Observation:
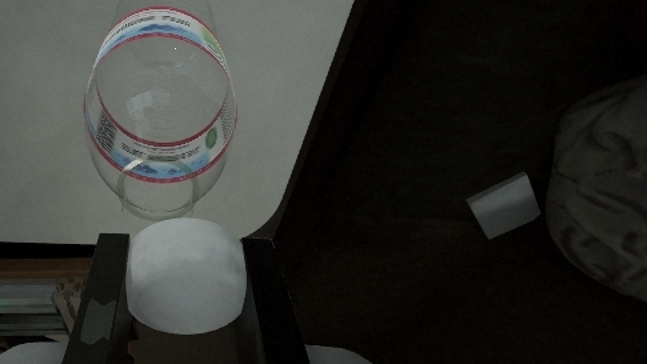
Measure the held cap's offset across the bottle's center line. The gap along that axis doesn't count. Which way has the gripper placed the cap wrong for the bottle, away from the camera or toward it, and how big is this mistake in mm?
Toward the camera, 11.4 mm.
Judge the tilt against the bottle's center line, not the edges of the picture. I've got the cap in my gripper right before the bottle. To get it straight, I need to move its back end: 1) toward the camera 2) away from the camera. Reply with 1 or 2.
2
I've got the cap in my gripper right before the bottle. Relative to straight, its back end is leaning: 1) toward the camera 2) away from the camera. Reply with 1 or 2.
1
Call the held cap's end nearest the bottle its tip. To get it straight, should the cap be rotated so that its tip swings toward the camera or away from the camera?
Toward the camera
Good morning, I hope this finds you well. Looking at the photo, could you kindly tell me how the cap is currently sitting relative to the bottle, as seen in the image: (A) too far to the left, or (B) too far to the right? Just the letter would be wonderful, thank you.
B
